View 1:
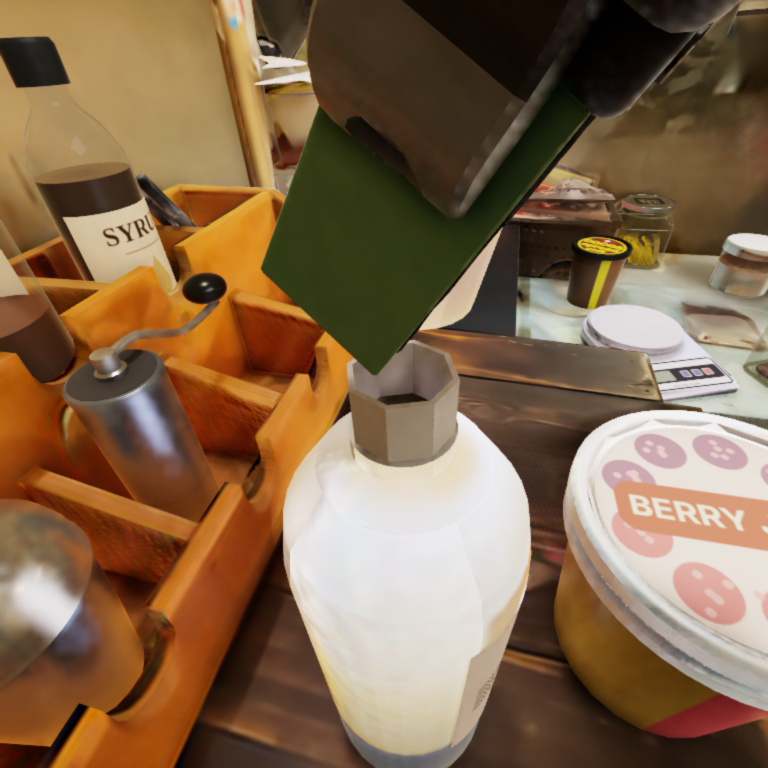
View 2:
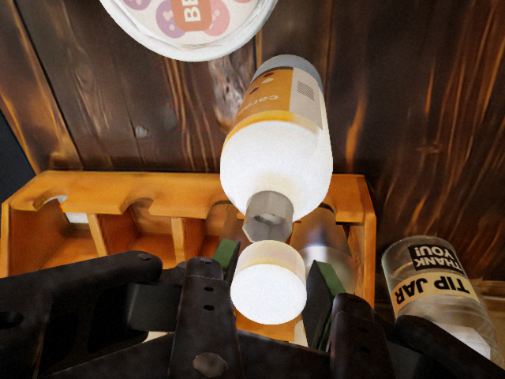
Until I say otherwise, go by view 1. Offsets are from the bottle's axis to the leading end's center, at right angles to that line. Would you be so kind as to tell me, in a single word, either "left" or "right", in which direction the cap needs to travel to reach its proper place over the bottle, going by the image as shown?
right
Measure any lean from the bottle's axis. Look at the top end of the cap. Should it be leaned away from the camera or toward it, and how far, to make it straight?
Away from the camera, 5 degrees
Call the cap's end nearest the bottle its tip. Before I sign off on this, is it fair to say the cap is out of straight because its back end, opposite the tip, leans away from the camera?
No
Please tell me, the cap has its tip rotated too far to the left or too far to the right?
Too far to the left.
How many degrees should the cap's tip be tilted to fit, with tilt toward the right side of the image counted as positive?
13°
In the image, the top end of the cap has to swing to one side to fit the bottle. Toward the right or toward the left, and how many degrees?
Toward the left, 13°
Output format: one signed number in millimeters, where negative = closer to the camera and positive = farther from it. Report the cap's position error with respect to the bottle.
-4.1
